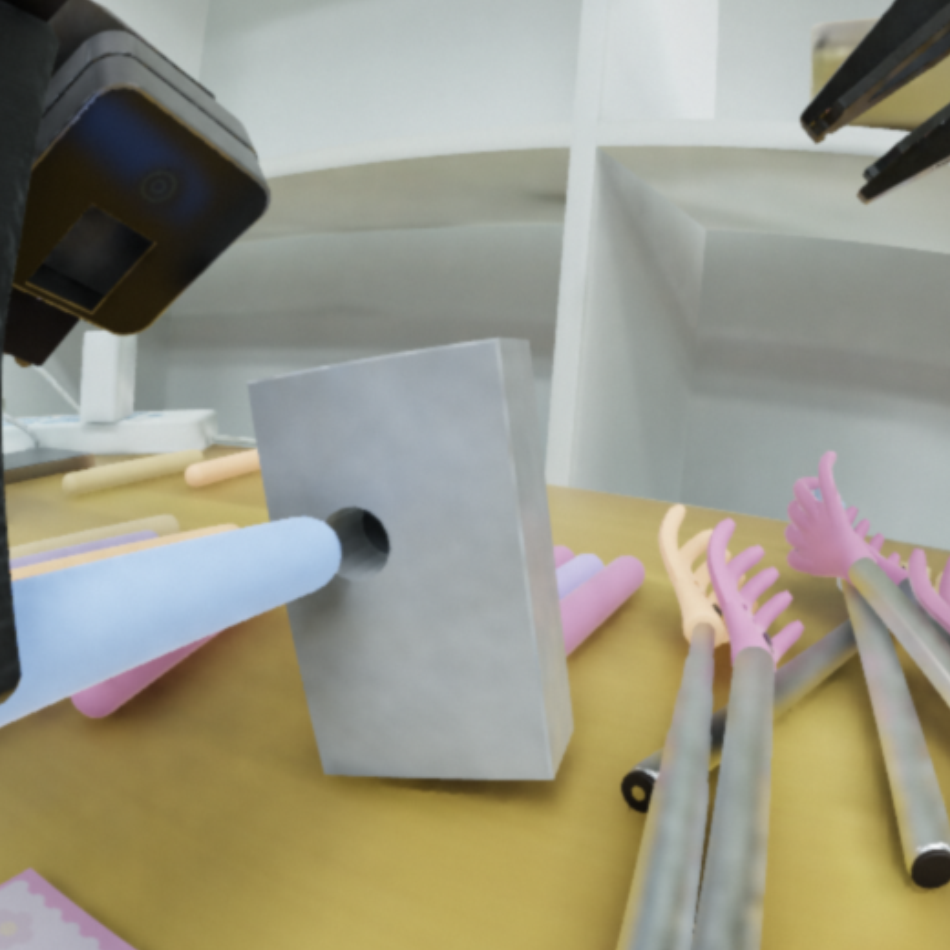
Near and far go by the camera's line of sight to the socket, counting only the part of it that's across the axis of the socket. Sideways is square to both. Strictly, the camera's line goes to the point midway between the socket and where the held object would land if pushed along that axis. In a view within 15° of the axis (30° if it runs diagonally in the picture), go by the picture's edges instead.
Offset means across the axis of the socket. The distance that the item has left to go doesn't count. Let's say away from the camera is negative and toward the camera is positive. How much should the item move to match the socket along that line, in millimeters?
+3.5 mm
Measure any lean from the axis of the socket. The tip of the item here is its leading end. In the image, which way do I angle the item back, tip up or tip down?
Tip up
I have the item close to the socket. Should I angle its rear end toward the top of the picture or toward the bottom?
Bottom
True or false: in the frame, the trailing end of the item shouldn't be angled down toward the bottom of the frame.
False
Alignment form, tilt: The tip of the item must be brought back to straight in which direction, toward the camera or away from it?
The tip must be brought back 4° toward the camera.
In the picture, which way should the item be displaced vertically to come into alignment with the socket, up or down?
Down
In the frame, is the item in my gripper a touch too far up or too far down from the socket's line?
up
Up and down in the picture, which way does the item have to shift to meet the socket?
Down
